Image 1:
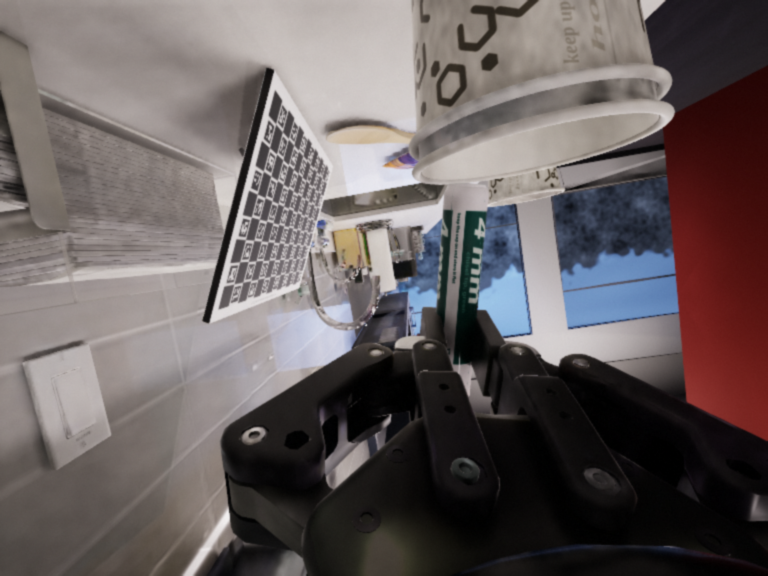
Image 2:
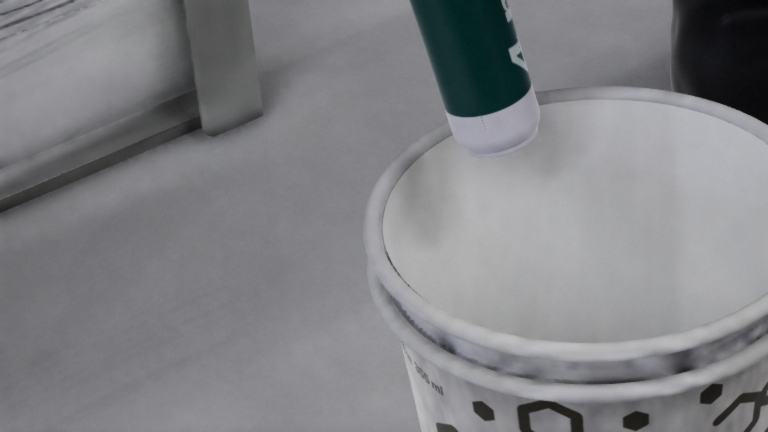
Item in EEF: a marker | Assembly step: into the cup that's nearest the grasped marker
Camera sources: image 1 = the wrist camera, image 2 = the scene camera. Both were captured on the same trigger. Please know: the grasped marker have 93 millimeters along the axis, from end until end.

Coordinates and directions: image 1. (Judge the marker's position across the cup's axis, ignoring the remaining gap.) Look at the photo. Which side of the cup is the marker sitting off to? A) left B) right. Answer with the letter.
A

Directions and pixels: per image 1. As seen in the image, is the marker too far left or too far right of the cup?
Too far left

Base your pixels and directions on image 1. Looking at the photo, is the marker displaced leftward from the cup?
Yes

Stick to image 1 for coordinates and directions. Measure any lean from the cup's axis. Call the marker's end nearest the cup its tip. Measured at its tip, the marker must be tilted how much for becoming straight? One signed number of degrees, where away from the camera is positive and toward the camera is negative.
+4°

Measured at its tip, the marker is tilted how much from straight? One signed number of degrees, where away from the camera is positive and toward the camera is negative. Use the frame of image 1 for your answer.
-4°

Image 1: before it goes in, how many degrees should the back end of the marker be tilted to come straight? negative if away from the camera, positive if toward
+4°

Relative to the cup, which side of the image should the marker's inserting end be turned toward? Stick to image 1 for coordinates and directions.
Left

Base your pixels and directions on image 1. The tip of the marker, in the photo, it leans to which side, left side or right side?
right
